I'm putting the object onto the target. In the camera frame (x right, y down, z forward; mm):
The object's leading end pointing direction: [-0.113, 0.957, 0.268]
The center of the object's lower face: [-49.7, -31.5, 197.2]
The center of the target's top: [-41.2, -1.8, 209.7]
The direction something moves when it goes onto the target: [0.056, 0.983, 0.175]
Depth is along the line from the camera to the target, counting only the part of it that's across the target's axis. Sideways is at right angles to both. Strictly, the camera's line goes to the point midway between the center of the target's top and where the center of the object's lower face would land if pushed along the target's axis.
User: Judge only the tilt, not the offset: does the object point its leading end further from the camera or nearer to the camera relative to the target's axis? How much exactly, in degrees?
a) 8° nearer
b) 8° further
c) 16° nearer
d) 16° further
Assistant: b

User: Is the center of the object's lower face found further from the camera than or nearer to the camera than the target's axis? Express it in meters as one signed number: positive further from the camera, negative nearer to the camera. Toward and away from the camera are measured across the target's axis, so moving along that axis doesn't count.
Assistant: -0.005

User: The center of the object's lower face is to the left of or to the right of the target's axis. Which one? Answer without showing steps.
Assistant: left

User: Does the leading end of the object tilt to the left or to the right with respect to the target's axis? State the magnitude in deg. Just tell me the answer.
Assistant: left, 8°
